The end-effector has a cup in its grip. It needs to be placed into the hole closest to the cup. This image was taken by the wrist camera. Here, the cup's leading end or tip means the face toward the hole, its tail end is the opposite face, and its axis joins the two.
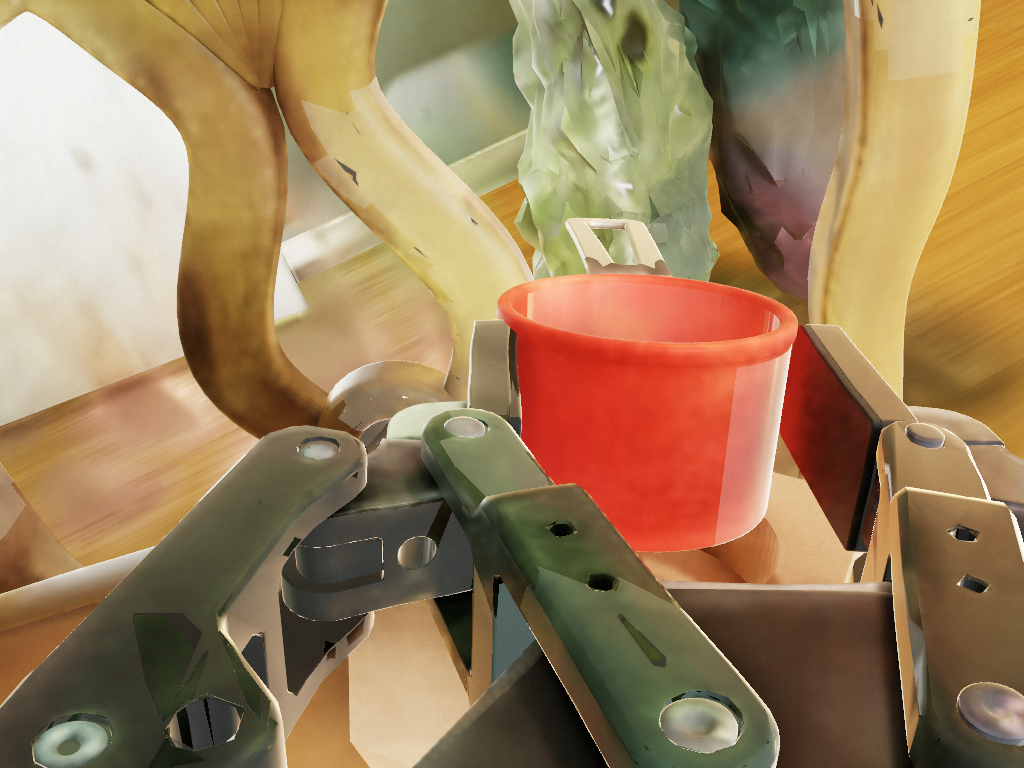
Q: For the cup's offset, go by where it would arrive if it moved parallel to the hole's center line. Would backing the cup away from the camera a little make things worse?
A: Yes
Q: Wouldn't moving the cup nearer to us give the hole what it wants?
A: Yes
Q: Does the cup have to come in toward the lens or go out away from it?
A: in
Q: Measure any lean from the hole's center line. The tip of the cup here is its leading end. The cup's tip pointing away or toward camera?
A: toward
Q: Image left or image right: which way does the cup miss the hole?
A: Image left
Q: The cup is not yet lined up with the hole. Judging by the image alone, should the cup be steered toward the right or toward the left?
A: Toward the right
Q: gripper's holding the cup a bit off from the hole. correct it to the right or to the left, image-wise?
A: to the right
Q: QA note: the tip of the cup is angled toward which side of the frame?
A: Right
